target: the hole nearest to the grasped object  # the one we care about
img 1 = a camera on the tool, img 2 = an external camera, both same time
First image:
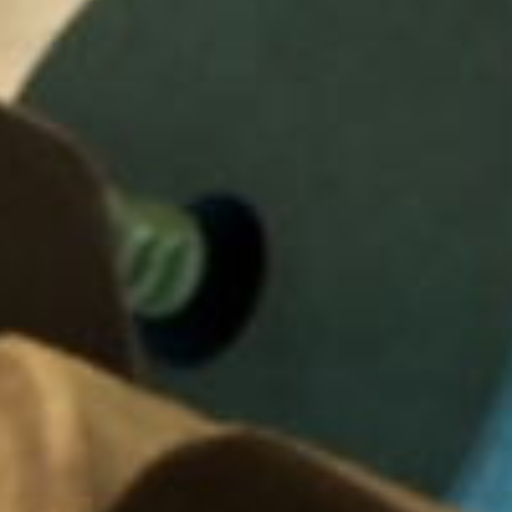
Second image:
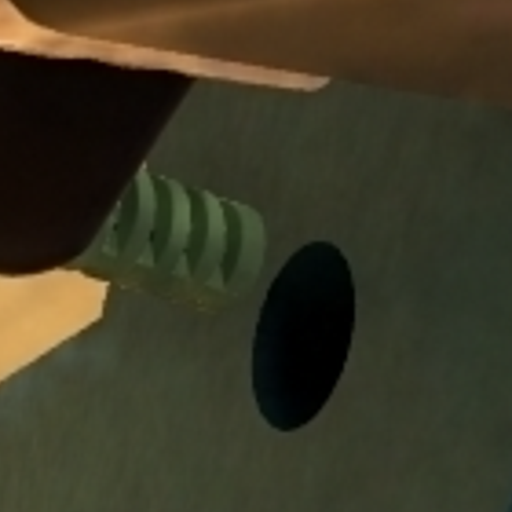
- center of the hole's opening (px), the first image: (199, 281)
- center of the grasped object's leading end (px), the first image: (164, 262)
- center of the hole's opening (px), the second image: (302, 336)
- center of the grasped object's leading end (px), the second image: (232, 261)
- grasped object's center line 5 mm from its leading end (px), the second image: (153, 235)
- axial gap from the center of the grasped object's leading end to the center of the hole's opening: 5.1 mm
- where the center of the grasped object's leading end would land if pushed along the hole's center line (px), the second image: (317, 280)
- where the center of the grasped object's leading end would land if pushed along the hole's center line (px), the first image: (234, 290)

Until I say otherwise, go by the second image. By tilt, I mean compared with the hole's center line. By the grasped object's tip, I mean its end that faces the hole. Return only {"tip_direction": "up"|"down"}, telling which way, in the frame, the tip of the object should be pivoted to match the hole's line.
{"tip_direction": "up"}

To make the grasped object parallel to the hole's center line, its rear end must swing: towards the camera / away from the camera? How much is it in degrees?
5° away

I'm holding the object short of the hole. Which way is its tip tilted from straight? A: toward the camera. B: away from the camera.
B

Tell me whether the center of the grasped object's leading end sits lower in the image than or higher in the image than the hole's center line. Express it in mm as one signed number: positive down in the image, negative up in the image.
-2.9

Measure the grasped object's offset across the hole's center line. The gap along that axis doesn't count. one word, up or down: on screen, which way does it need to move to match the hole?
down

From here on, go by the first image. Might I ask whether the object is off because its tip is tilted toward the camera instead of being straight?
No

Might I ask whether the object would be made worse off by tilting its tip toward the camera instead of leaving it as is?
No
